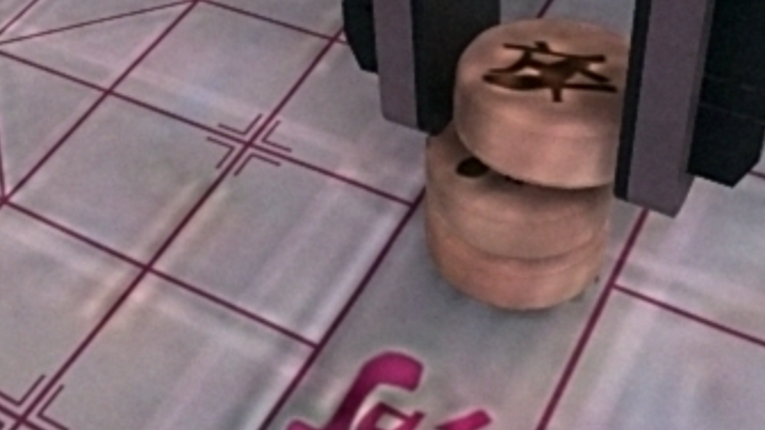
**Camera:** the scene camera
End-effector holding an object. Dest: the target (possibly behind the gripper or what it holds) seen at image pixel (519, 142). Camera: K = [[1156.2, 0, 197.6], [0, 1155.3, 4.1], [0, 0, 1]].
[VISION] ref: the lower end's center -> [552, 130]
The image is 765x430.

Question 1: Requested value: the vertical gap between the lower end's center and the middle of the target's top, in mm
4.8 mm
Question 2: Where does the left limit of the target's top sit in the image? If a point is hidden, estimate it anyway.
[424, 135]
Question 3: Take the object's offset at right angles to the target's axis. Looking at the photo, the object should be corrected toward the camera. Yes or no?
No
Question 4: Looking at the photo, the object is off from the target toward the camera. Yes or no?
Yes
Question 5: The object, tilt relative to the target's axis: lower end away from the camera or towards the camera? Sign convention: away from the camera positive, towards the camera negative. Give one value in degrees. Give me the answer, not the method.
-9
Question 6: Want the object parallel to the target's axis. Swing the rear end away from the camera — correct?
no
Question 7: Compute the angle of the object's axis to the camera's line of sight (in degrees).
54°
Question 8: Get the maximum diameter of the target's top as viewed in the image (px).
193 px
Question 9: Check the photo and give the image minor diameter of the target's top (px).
134 px
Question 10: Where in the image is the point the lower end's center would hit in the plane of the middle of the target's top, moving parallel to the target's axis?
[550, 155]
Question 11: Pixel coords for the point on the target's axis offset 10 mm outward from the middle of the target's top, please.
[521, 88]
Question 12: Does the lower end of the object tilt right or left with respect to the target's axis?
left
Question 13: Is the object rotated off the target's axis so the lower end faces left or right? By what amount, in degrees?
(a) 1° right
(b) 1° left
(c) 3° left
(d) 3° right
c
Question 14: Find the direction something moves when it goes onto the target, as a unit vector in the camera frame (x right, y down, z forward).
[0.15, 0.77, 0.62]
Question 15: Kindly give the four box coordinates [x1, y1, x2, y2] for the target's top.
[425, 79, 617, 214]
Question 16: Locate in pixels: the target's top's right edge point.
[618, 149]
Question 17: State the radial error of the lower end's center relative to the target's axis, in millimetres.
4.5 mm
